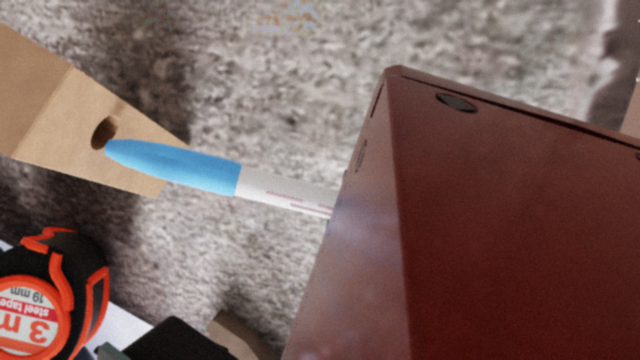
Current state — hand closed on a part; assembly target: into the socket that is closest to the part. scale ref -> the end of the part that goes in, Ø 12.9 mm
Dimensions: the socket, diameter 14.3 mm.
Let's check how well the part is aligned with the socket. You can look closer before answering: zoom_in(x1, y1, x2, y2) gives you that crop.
zoom_in(40, 90, 230, 280)
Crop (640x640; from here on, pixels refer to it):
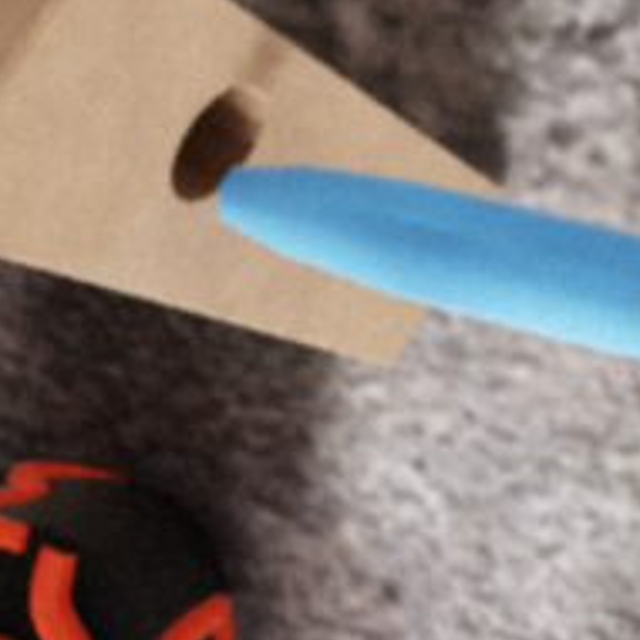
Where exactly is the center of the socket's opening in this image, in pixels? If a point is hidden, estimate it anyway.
(219, 143)
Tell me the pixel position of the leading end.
(217, 190)
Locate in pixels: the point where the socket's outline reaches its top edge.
(258, 86)
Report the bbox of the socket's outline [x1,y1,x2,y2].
[170, 83, 266, 202]
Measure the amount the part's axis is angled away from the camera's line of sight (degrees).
75
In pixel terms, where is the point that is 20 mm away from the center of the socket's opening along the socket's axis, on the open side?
(374, 236)
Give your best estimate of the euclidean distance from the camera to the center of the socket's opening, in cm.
20.7 cm
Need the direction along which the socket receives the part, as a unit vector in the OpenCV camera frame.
[-0.86, -0.50, 0.10]
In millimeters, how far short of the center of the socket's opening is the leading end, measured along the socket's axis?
3 mm
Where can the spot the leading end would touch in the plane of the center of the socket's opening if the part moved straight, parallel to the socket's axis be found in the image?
(192, 174)
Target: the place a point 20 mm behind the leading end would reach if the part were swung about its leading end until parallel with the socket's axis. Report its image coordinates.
(374, 284)
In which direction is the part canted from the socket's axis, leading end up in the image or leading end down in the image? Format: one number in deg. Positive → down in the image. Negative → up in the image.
+17
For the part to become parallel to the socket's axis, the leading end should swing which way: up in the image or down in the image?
Up
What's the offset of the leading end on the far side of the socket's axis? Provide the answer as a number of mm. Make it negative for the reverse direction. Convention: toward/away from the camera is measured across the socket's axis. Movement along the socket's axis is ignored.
-1
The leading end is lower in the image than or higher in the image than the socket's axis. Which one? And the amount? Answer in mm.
4 mm lower
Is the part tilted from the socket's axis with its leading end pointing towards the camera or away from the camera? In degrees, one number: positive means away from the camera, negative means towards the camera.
-10
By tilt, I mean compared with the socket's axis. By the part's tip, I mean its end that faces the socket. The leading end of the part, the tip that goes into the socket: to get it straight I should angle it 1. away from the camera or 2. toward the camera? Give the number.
1
